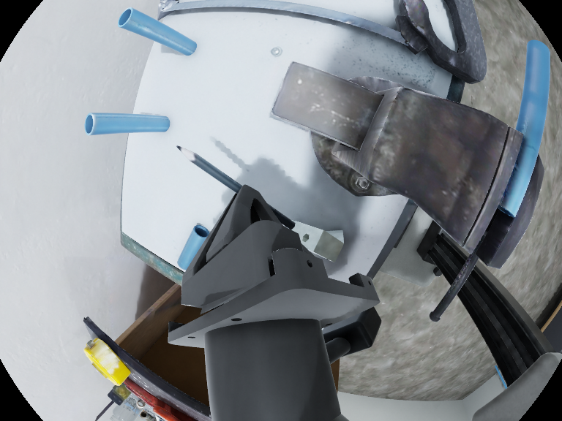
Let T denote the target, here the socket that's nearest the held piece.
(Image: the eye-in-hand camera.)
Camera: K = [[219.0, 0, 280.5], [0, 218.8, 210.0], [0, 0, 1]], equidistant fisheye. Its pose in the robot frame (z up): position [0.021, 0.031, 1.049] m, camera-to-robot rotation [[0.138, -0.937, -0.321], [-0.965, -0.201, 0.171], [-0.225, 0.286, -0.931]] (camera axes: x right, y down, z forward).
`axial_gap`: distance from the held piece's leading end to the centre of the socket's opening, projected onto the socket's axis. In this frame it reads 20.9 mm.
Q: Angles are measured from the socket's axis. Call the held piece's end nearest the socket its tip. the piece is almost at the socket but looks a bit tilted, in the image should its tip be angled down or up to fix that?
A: its tip should be angled up.

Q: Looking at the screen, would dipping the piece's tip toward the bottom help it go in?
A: No

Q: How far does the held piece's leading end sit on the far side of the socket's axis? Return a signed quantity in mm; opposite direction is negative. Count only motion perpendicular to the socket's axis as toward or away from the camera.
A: -1.4

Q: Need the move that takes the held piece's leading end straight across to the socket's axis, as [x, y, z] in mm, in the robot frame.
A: [-2.7, 1.8, 0.2]

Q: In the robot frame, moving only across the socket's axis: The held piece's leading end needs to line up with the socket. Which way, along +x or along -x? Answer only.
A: -x

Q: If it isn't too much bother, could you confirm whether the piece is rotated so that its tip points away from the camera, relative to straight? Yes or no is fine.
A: No

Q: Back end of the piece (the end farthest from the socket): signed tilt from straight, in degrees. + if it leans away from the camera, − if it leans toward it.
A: 6°

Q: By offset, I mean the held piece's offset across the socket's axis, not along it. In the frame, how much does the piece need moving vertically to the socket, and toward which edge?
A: 3.0 mm, toward the bottom edge

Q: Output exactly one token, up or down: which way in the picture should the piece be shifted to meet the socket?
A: down

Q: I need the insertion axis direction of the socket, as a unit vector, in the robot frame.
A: [-0.49, -0.68, -0.54]
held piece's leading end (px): (292, 226)
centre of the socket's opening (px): (305, 237)
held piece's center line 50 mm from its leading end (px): (244, 193)
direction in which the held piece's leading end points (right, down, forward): [0.73, 0.52, 0.45]
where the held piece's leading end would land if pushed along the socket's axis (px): (308, 235)
